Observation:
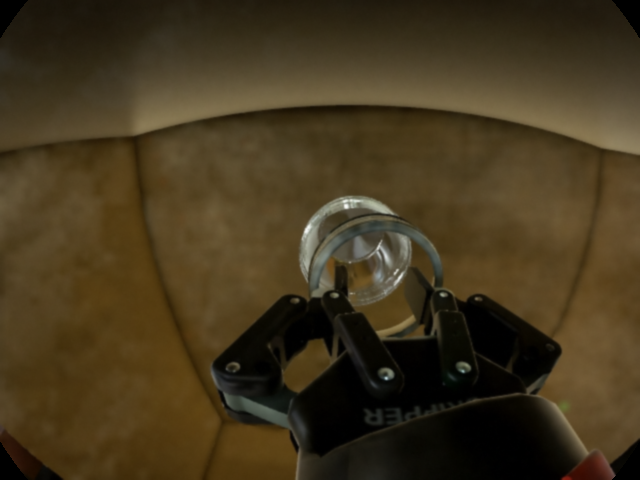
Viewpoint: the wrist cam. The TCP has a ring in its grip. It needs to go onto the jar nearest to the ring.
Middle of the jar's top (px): (357, 259)
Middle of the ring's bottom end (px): (374, 278)
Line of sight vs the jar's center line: 25°
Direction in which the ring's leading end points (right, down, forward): [0.04, -0.26, 0.97]
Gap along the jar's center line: 21.4 mm
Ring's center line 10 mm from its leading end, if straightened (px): (376, 286)
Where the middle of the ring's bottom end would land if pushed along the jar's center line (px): (370, 264)
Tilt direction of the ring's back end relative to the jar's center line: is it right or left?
Right
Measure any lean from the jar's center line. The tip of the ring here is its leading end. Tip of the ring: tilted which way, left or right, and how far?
2° to the left
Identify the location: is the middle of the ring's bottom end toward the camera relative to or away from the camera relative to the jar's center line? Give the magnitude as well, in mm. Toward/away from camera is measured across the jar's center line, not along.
7.2 mm away
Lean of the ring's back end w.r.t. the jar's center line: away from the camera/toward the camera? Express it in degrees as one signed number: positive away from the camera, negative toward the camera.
-5
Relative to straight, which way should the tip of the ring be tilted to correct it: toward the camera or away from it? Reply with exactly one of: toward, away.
toward
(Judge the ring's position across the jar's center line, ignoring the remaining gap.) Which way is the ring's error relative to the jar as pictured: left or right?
Right
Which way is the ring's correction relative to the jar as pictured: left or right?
Left
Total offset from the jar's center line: 10.9 mm
